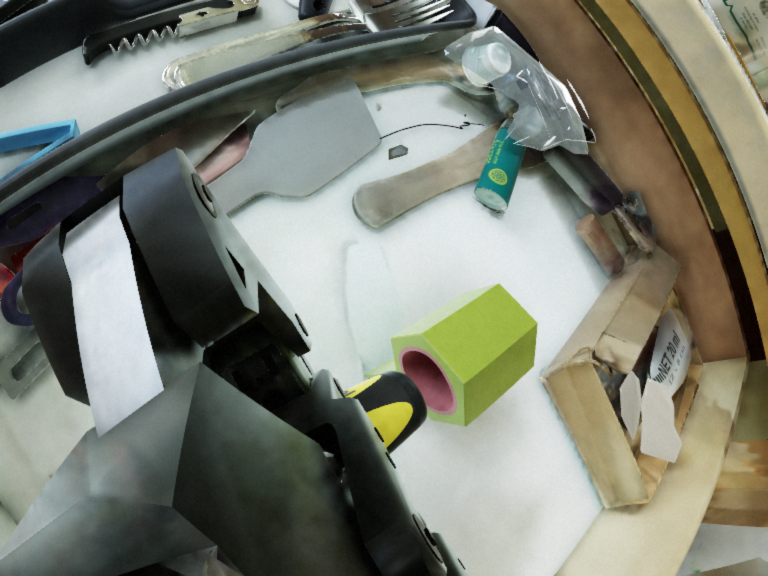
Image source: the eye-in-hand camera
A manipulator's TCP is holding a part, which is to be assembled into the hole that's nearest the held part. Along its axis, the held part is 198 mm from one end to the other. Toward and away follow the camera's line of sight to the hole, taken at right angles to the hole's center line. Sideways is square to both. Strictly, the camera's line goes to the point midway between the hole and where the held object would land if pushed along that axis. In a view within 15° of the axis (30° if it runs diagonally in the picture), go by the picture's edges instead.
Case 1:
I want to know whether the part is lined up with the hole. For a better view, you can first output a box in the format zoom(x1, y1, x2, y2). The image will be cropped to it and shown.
zoom(370, 260, 560, 450)
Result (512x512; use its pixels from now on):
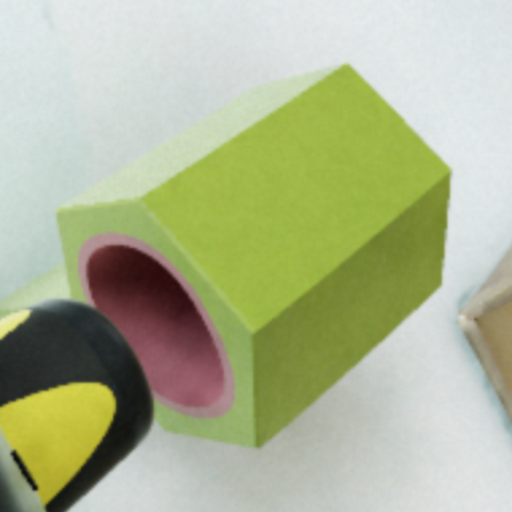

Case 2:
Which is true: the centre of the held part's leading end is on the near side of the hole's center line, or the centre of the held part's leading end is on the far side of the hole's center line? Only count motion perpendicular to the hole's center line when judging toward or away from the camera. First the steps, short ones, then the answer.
Leading end at (113, 355), hole at (152, 328)
Gap along the axis ≈ 12.2 mm
Pushed straight in, it lands at (178, 309)
Its miss has a component of 31.4 px to the near side
Scale that way ≈ 3.23 px/mm
Offset = 31.4 / 3.23 = 9.7 mm
Answer: near side

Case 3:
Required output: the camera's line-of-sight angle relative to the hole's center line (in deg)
63

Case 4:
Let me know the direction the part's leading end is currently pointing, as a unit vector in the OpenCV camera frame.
[0.78, -0.40, 0.48]
